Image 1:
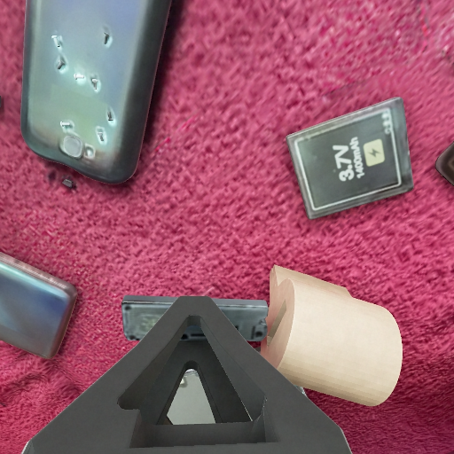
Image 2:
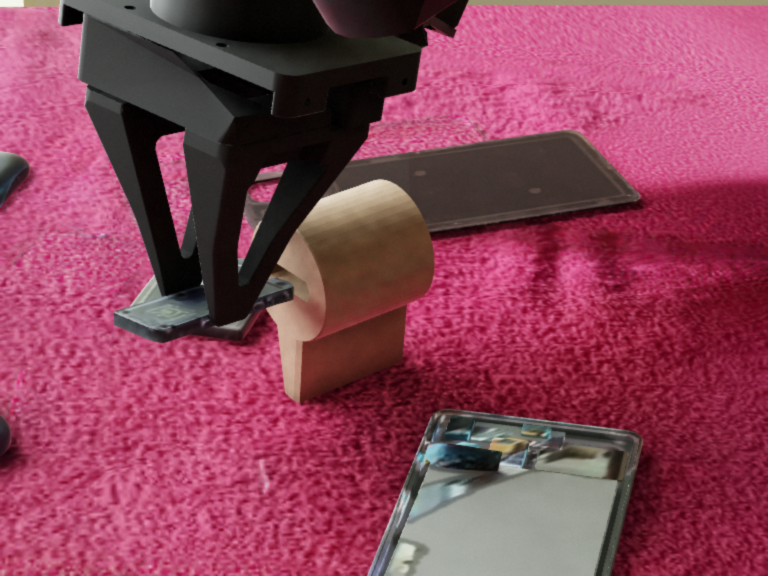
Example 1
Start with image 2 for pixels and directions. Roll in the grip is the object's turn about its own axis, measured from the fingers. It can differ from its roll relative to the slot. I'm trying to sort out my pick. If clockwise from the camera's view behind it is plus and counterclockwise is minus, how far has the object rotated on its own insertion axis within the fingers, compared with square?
-4°
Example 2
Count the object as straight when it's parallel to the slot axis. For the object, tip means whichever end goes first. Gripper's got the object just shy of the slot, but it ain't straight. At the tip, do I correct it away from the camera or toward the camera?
Toward
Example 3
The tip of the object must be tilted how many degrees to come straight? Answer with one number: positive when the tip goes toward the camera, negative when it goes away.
+15°
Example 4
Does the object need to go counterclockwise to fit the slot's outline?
No
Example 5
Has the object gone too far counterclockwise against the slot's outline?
Yes
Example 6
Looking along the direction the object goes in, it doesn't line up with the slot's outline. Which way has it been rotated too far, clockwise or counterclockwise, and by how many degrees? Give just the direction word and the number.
counterclockwise 2
